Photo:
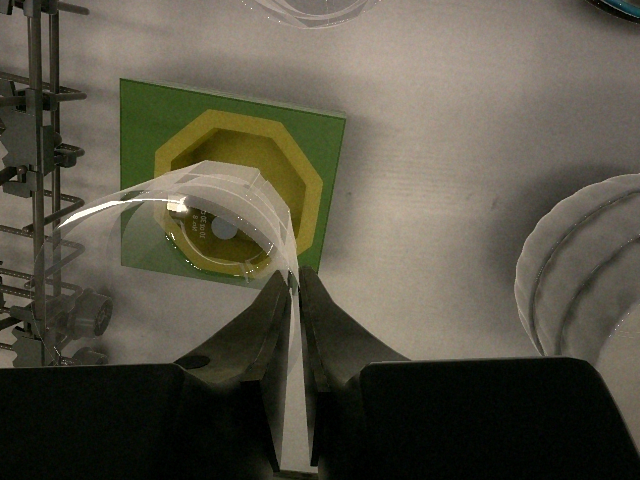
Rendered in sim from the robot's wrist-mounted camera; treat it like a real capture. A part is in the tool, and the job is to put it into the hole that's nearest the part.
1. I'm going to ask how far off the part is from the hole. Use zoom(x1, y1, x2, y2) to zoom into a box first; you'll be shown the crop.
zoom(110, 30, 440, 360)
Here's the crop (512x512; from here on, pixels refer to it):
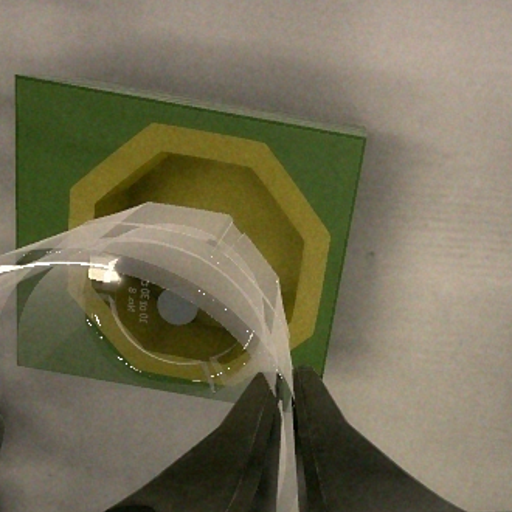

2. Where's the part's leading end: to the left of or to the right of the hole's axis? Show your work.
Leading end at (181, 299), hole at (195, 264)
Gap along the axis ≈ 5.8 mm
Pushed straight in, it lands at (185, 294)
Its miss has a component of 12.1 px to the left
Scale that way ≈ 2.96 px/mm
Offset = 12.1 / 2.96 = 4.1 mm
Final answer: Left

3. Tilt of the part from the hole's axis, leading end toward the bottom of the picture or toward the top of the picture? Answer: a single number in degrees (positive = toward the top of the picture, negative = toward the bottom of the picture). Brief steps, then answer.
Leading end at (181, 299)
50 mm back along its center line: (143, 365)
If it were straight, that would be at (130, 361)
The difference has a component of 4.1 px toward the bottom of the picture
At about 3.59 px/mm, that's 4.1 / 3.59 = 1.1 mm
Its tail end leans asin(1.1 / 50) = 1° that way, so its leading end points toward the top of the picture
Final answer: 1

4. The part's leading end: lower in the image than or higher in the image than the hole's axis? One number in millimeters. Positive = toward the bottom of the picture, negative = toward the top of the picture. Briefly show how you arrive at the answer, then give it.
Leading end at (181, 299), hole at (195, 264)
Gap along the axis ≈ 5.8 mm
Pushed straight in, it lands at (185, 294)
Its miss has a component of 30.4 px toward the bottom of the picture
Scale that way ≈ 2.89 px/mm
Offset = 30.4 / 2.89 = 10.5 mm
Final answer: 10.5

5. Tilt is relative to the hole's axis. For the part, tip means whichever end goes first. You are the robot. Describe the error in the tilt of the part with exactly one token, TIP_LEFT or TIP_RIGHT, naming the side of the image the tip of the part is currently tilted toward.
TIP_LEFT

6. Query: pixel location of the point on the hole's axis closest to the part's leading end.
(191, 268)

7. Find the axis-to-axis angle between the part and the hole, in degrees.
4°
